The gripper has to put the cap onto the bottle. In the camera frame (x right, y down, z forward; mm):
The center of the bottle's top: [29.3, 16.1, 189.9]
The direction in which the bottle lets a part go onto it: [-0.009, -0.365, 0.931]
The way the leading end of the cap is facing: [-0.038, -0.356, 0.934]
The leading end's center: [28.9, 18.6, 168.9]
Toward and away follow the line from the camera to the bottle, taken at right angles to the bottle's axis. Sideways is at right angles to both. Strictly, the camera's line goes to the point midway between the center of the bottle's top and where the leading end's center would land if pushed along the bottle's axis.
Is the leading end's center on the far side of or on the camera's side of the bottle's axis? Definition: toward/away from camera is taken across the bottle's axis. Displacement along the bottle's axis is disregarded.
camera's side
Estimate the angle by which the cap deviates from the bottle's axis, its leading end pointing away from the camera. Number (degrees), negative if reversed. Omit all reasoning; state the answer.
0.0
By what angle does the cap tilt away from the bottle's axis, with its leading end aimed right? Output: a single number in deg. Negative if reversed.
-1.7
